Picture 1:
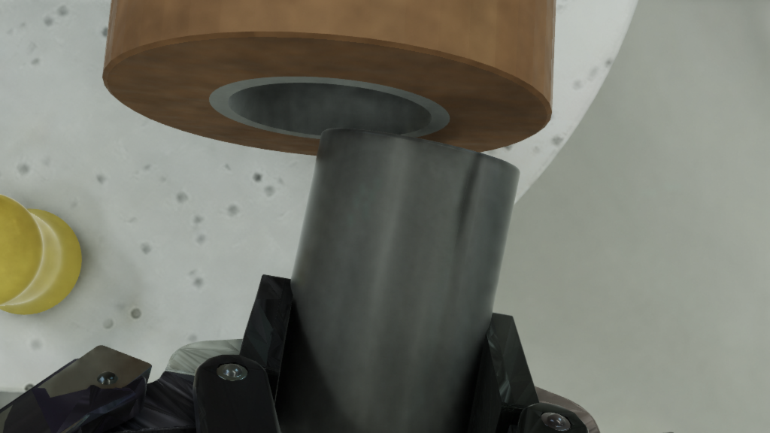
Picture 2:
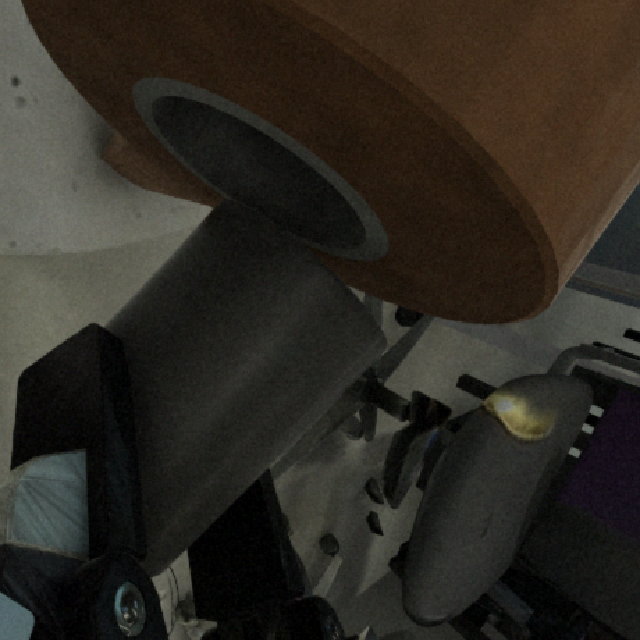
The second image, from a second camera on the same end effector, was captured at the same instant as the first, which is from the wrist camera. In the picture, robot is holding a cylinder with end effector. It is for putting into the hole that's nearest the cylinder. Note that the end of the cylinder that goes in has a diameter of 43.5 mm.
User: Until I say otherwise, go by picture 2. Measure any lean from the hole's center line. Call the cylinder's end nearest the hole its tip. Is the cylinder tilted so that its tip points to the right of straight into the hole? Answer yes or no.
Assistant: yes
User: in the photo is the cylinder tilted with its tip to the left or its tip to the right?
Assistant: right
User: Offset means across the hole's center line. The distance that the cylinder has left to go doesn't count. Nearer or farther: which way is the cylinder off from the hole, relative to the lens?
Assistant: Farther
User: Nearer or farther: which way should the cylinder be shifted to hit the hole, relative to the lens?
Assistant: Nearer
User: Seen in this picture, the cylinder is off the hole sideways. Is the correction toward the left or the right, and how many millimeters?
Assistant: Toward the left, 17.3 mm
